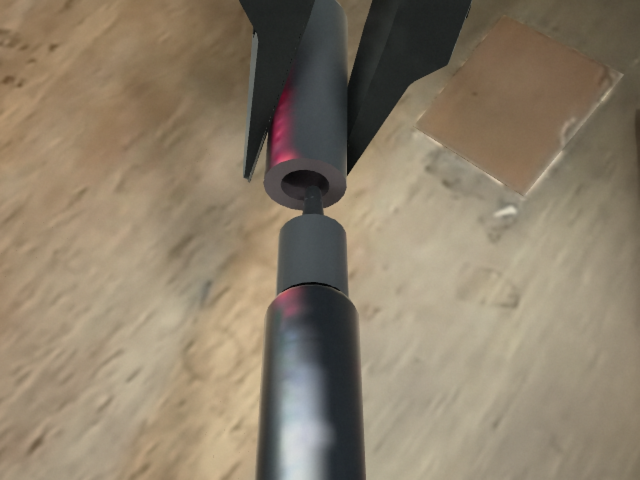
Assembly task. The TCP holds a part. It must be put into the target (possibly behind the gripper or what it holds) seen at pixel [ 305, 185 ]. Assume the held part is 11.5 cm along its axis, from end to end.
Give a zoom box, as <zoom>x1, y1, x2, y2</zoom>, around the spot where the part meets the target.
<zoom>170, 110, 430, 370</zoom>
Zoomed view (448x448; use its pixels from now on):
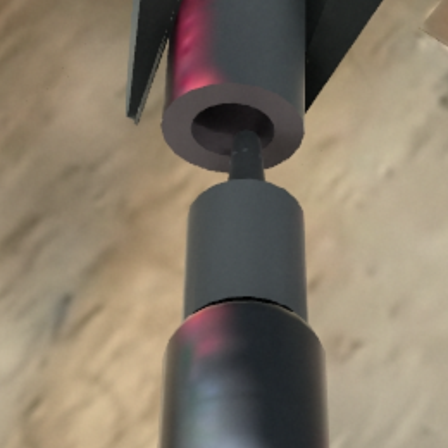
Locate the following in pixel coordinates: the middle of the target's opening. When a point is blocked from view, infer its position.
(232, 130)
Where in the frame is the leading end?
(246, 138)
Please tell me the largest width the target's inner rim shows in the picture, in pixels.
84 px
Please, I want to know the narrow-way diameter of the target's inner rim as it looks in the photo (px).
53 px
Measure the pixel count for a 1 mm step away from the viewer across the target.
5.9
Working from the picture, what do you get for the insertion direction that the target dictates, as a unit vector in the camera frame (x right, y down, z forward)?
[0.03, -0.82, 0.57]
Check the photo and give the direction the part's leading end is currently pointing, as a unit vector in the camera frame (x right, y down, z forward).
[0.00, -0.71, 0.70]
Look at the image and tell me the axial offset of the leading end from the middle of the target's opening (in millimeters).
1.3 mm
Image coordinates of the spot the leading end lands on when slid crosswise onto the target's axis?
(232, 139)
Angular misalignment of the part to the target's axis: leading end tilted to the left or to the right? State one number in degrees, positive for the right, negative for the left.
-1
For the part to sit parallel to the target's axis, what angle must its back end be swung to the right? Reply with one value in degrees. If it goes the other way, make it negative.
-1
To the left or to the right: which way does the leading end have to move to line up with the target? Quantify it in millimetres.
Left, 1.5 mm
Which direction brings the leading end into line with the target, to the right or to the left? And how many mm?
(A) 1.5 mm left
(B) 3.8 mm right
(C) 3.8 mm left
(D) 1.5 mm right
A
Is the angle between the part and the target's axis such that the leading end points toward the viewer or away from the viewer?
Away
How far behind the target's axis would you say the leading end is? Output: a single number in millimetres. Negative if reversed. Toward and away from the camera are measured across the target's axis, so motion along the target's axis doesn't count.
-0.3
